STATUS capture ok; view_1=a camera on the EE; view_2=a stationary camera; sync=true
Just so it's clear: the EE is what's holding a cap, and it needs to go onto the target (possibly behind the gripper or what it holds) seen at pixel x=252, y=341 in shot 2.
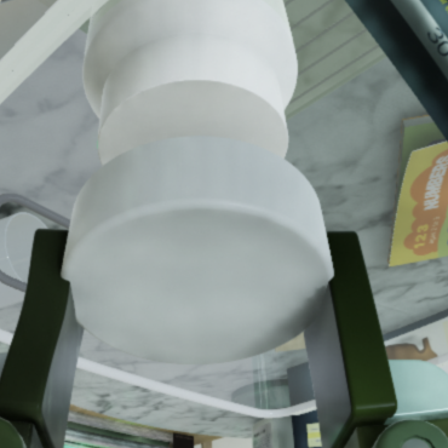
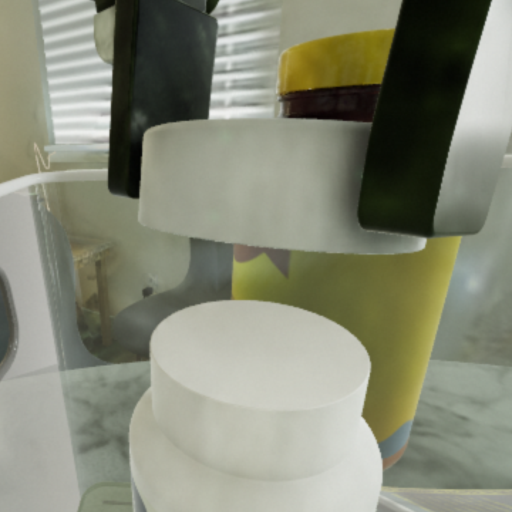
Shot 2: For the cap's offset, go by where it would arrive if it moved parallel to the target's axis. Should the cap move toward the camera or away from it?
toward

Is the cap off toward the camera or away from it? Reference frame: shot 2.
away

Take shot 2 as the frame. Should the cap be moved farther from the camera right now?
No

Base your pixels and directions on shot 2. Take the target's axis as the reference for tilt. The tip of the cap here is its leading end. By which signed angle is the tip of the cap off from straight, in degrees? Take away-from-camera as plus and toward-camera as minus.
-8.3°

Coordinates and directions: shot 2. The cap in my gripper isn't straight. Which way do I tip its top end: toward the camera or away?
Toward the camera.

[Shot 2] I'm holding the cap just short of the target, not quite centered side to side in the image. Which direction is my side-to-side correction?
Leftward.

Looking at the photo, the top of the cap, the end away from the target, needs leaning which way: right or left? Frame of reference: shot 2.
left
